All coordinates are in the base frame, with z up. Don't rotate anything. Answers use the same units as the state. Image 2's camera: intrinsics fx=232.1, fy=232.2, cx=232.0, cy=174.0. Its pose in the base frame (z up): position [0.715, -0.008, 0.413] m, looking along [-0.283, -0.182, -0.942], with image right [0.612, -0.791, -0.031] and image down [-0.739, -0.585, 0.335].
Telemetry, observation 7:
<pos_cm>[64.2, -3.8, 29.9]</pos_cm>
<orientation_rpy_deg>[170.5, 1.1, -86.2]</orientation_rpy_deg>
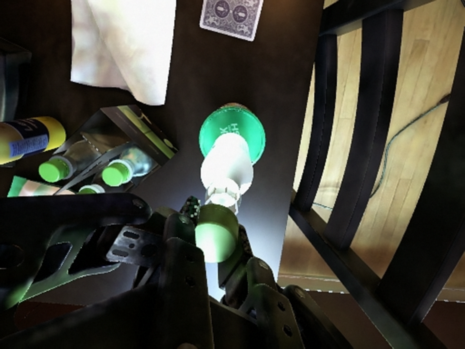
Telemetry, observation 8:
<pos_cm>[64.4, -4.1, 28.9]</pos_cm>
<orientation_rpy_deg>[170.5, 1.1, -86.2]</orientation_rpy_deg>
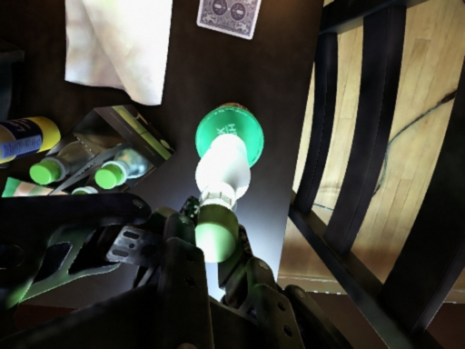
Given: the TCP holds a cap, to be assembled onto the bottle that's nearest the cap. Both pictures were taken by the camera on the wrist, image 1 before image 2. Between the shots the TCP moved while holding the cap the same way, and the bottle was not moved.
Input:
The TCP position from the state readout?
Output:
[64.4, -4.1, 28.9]
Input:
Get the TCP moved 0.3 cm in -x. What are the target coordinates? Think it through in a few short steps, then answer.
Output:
Now at [64.4, -4.1, 28.9]
Move by [-0.3, 0.0, 0.0]
x: 64.4 - 0.3 = 64.1
y: -4.1 + 0.0 = -4.1
z: 28.9 + 0.0 = 28.9
Final answer: [64.1, -4.1, 28.9]
